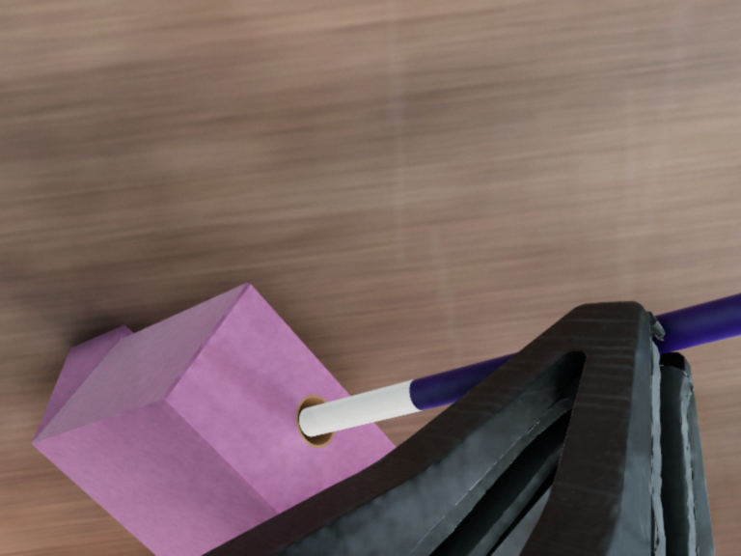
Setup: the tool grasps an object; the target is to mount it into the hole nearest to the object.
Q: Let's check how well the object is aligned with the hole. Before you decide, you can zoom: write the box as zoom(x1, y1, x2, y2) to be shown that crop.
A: zoom(270, 340, 440, 510)
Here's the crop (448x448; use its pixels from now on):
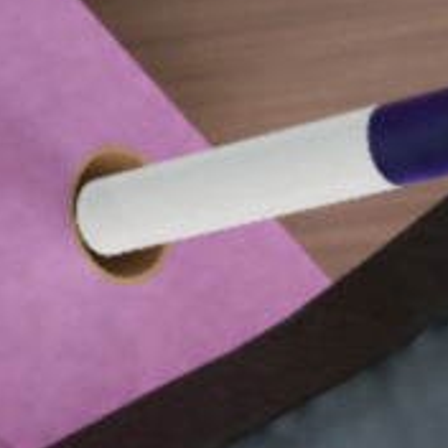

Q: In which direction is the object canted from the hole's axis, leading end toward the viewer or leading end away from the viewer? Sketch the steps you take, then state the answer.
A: If it were straight, the object would be seen about 43° from end-on
It's seen about 47° from end-on
Its back end leans 47 - 43 = 4° away from the viewer, so its leading end points toward the viewer
Final answer: Toward

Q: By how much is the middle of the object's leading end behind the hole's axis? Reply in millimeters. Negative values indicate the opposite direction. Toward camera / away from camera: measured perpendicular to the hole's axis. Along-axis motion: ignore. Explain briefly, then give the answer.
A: Leading end at x=103, y=217, hole at x=121, y=214
Gap along the axis ≈ 0.9 mm
Pushed straight in, it lands at x=95, y=219
Its miss has a component of 26.5 px toward the viewer
Scale that way ≈ 10.26 px/mm
Offset = 26.5 / 10.26 = 2.6 mm
Final answer: -2.6
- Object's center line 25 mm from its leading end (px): x=380, y=147
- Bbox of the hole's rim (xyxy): [73, 152, 167, 278]
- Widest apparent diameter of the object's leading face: 77 px
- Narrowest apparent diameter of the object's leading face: 52 px
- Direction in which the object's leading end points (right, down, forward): [-0.76, 0.28, 0.59]
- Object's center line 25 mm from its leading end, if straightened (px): x=363, y=150
